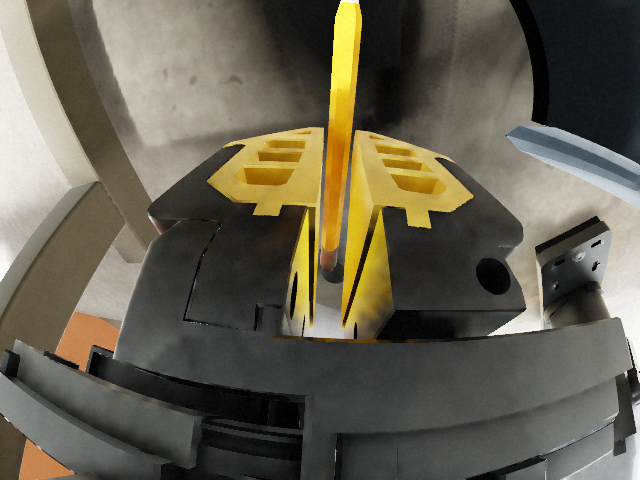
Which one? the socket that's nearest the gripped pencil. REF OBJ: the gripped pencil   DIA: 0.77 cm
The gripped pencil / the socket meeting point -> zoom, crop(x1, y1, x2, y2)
crop(280, 220, 380, 320)
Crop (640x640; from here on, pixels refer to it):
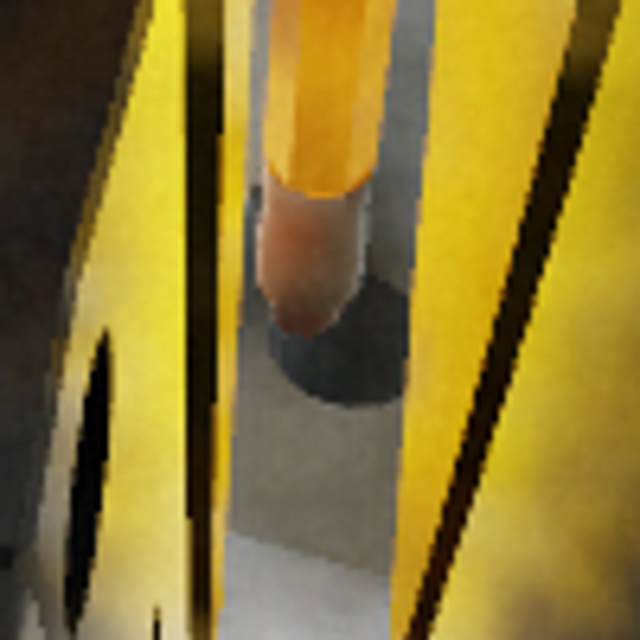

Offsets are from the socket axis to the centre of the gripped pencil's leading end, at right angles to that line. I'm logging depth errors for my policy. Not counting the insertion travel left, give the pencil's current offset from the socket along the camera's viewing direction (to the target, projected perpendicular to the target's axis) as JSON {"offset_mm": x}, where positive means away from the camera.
{"offset_mm": 1.4}

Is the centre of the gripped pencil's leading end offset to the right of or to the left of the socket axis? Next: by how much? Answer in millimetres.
3.8 mm left

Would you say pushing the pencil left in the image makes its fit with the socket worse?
Yes

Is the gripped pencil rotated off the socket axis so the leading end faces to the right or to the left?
Right

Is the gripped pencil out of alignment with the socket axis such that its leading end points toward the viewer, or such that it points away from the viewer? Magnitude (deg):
4° toward

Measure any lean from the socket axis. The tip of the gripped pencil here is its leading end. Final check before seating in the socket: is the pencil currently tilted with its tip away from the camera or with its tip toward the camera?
It is tilted with its tip 4° toward the camera.
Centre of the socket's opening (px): (350, 338)
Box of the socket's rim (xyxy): [267, 273, 431, 406]
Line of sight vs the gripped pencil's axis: 42°
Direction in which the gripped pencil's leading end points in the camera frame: [-0.04, 0.74, 0.68]
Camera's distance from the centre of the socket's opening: 13.6 cm
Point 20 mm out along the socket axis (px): (390, 160)

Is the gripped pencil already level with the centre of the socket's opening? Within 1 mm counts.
Yes
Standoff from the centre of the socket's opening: 0.2 mm
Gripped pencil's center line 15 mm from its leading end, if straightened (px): (329, 180)
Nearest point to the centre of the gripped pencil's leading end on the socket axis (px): (350, 336)
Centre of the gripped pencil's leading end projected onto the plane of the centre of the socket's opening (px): (304, 313)
